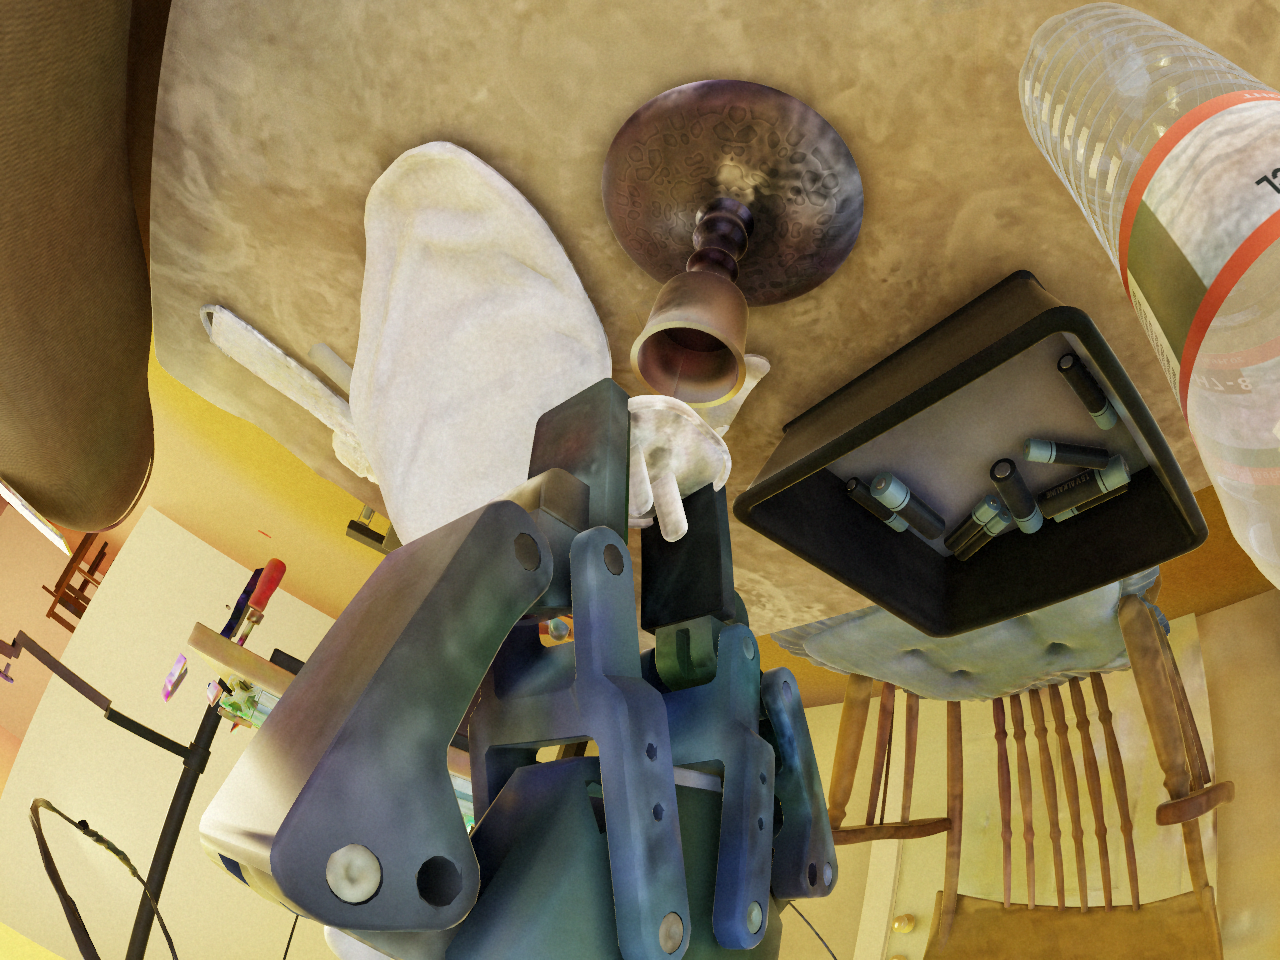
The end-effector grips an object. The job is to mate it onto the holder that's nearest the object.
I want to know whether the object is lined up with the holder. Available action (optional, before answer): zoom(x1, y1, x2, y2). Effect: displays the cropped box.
zoom(540, 240, 870, 570)
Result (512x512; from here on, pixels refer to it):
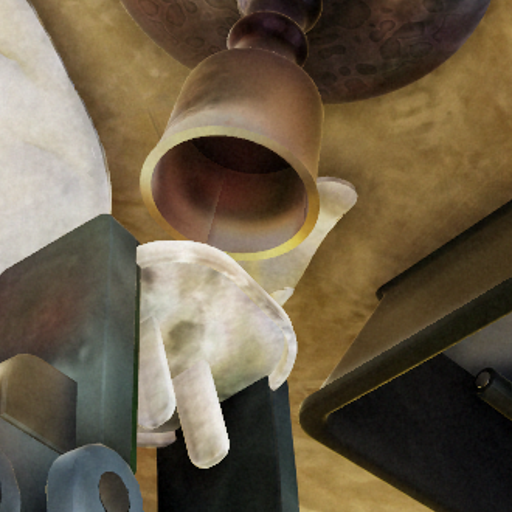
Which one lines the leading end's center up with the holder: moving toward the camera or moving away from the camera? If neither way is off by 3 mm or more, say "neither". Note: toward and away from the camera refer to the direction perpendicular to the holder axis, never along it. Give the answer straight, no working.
toward
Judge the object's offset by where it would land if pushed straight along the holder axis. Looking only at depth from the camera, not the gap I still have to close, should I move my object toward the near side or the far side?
Toward the near side.
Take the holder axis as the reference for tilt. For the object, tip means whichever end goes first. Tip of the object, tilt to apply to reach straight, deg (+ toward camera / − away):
11°
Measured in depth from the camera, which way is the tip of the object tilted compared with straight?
Away from the camera
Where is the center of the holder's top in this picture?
(228, 197)
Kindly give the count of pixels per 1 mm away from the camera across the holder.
4.4
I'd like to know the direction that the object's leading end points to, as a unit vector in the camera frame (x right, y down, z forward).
[-0.16, -0.72, 0.67]
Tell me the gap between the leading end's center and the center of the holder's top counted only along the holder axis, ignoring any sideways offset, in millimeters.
28.5 mm
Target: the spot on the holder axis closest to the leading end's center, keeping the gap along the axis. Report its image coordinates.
(192, 330)
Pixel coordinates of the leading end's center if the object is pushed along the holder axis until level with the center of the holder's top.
(201, 213)
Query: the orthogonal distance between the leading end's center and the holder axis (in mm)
6.3 mm
